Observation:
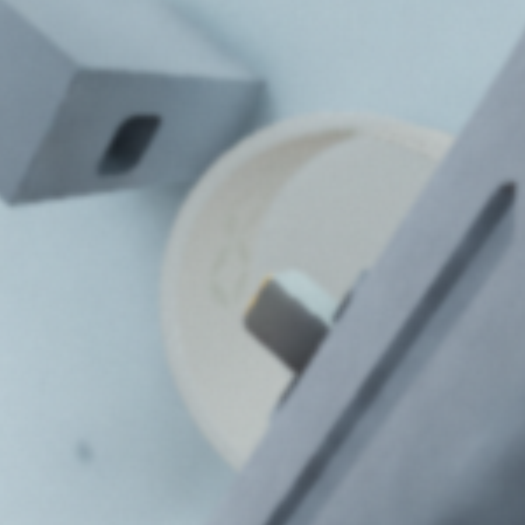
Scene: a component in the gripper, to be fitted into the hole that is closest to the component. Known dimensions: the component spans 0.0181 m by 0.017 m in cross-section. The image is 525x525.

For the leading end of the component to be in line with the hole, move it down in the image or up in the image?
up
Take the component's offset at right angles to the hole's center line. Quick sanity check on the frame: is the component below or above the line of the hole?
Below
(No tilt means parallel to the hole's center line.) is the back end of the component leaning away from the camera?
no
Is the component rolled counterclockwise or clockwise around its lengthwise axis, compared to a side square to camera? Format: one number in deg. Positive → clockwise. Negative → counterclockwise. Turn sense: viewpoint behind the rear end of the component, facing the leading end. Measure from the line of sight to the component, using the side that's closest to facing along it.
-26
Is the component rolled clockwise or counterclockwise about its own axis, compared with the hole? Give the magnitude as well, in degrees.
0°
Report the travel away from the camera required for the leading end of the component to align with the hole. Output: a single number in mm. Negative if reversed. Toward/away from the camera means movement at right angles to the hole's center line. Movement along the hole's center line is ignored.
-13.1
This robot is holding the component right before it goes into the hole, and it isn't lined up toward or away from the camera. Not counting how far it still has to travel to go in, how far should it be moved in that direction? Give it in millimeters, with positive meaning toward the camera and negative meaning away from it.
+13.1 mm
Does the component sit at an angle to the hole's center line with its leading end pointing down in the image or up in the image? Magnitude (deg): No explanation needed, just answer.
down, 1°
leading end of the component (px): (265, 293)
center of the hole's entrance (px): (129, 145)
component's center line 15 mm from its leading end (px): (307, 329)
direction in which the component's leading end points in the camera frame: [-0.73, -0.60, 0.34]
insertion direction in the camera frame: [-0.74, -0.64, 0.21]
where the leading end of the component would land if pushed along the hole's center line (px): (131, 176)
